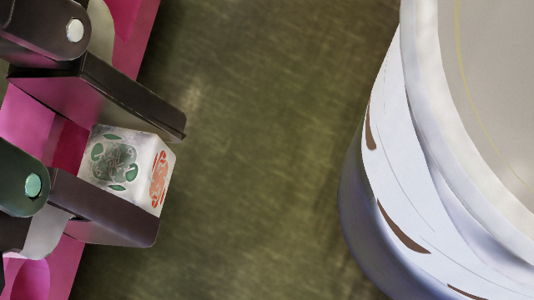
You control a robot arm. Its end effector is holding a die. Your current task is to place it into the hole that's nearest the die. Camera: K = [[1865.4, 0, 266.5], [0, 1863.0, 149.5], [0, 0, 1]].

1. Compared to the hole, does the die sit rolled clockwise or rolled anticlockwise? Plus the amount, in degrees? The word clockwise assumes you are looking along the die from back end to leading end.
0°
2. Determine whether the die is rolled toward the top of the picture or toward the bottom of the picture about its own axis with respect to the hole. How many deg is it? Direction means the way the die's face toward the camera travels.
0°
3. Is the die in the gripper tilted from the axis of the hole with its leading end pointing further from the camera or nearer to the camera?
nearer
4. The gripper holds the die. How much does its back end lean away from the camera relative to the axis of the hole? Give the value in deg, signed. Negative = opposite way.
5
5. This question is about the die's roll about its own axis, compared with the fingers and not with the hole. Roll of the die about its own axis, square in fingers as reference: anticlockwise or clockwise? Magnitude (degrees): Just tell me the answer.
clockwise, 1°
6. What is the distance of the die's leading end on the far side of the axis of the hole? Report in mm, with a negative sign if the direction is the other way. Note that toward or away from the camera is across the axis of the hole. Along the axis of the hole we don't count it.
-7.5
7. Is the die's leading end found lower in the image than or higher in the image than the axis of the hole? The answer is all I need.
lower
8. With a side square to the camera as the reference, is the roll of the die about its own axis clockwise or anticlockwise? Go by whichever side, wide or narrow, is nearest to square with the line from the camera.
clockwise
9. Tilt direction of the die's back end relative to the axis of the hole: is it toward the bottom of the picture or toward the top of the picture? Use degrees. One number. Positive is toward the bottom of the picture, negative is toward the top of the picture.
0
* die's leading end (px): (92, 167)
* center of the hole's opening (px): (78, 141)
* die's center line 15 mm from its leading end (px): (157, 180)
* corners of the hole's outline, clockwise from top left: (73, 91), (104, 118), (82, 190), (50, 166)
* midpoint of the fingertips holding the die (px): (135, 178)
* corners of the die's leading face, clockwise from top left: (91, 120), (113, 143), (93, 212), (70, 191)
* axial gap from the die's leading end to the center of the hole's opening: 8.5 mm
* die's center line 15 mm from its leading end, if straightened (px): (154, 179)
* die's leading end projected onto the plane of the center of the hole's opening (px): (58, 160)
